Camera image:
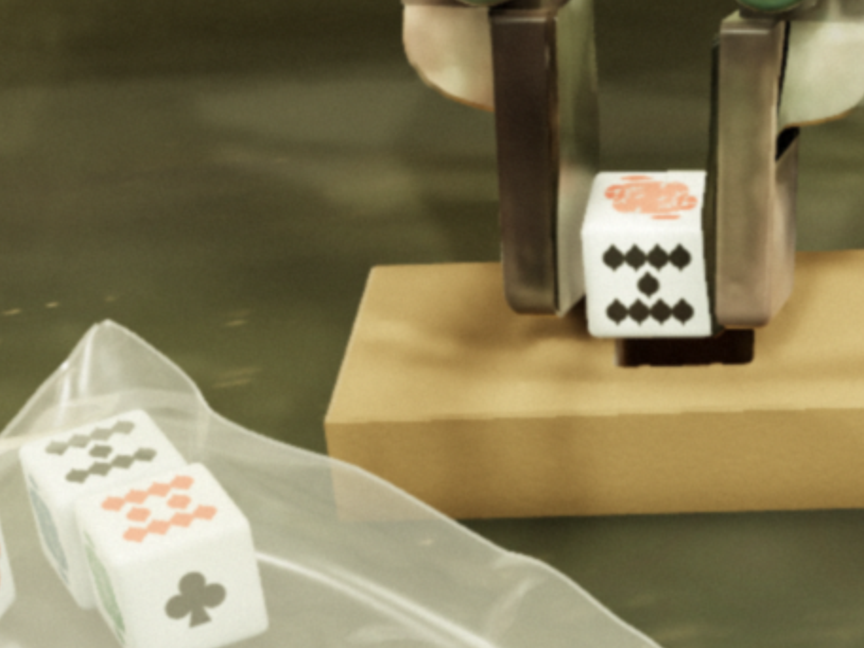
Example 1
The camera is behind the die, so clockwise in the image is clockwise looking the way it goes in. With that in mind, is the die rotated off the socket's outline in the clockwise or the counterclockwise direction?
It's rotated off in the clockwise direction.

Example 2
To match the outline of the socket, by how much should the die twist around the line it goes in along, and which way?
Anticlockwise, 3°.

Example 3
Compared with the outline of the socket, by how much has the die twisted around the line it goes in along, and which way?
Clockwise, 3°.

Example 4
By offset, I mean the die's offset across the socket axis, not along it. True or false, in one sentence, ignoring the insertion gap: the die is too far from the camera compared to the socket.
True, it is too far from the camera.

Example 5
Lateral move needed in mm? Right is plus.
3 mm

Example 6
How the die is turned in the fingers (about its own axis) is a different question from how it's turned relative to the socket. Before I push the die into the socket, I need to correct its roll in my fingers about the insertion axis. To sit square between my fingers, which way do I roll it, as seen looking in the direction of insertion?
Clockwise

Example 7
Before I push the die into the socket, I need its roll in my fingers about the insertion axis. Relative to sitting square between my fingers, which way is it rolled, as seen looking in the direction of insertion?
Counterclockwise
